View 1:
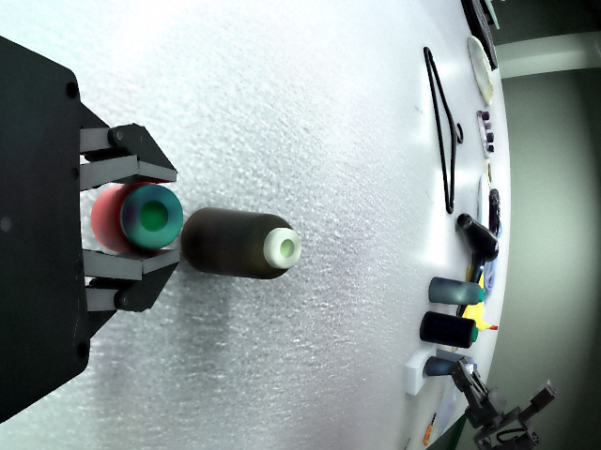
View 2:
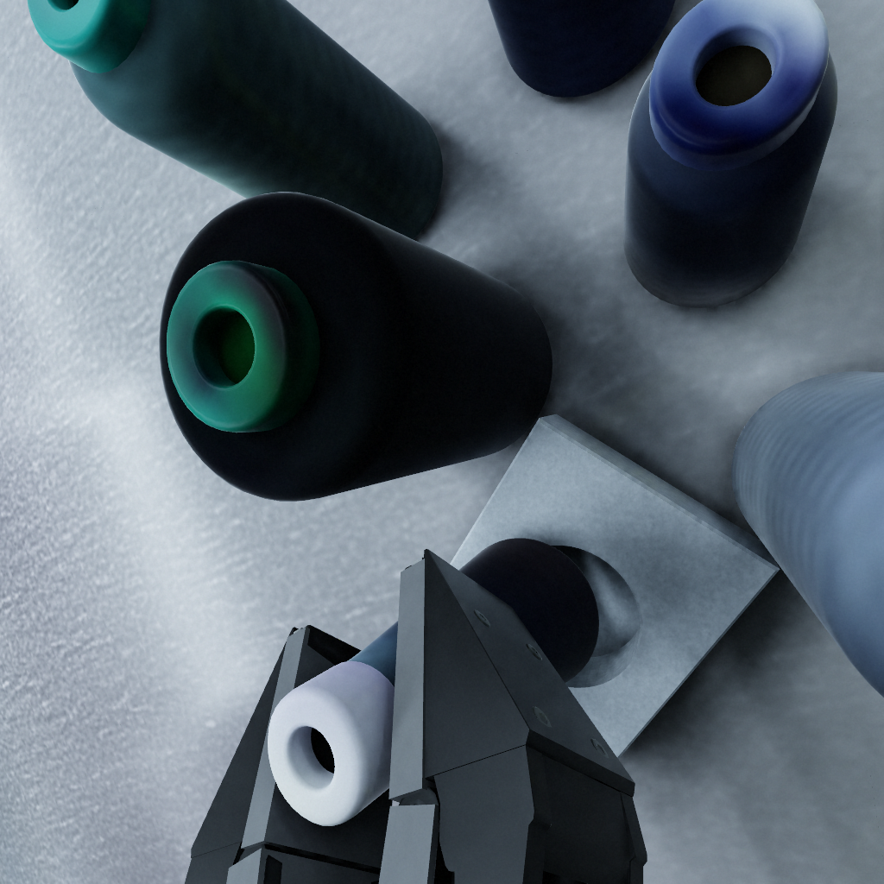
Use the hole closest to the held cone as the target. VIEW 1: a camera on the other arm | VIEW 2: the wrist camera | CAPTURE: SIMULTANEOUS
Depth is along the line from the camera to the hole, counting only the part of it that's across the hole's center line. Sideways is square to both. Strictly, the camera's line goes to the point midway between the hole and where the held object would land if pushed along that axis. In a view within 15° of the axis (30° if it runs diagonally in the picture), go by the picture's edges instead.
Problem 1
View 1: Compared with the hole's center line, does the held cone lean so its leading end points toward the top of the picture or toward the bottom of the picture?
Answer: down

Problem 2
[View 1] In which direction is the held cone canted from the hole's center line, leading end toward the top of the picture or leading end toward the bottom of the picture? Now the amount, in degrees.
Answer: down, 8°

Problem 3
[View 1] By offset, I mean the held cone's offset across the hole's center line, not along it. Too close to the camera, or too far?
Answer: Too close.

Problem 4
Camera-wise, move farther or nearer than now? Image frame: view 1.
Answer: Farther
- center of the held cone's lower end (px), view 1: (429, 366)
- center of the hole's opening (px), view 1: (426, 368)
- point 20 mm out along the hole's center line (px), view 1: (435, 370)
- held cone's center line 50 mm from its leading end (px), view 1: (452, 368)
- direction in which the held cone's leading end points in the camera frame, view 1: [-0.67, 0.15, 0.72]
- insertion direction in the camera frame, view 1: [-0.68, -0.01, 0.73]
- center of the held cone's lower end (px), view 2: (527, 609)
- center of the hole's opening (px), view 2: (563, 616)
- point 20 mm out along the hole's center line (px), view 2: (549, 645)
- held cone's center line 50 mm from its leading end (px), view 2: (444, 666)
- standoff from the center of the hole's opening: 7 mm
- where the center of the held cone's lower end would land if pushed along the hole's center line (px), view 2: (533, 601)
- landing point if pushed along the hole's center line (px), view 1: (426, 365)
